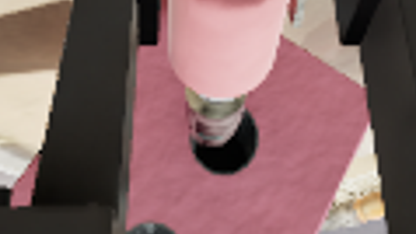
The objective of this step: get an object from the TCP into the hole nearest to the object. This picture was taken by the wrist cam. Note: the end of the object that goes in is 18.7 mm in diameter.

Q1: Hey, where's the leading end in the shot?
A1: x=212, y=121

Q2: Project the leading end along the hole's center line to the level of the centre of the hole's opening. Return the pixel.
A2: x=211, y=128

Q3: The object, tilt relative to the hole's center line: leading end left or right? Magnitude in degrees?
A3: 0°

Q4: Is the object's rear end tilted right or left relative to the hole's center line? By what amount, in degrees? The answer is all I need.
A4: 0°

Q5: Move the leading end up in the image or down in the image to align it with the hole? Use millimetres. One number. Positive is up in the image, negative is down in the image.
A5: -2.4

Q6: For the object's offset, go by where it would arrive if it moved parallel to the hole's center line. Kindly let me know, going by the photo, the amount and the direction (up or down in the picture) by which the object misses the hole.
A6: Up, 2.4 mm

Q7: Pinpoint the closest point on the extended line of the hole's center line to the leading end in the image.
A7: x=226, y=129

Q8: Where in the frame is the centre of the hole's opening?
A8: x=224, y=137

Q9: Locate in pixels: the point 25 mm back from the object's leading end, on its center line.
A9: x=216, y=86

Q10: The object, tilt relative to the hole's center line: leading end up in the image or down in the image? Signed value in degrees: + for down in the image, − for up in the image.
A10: 7

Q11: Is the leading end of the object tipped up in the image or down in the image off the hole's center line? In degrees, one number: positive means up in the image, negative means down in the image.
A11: -7

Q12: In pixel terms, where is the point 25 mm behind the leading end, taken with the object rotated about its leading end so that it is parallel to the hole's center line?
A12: x=215, y=98
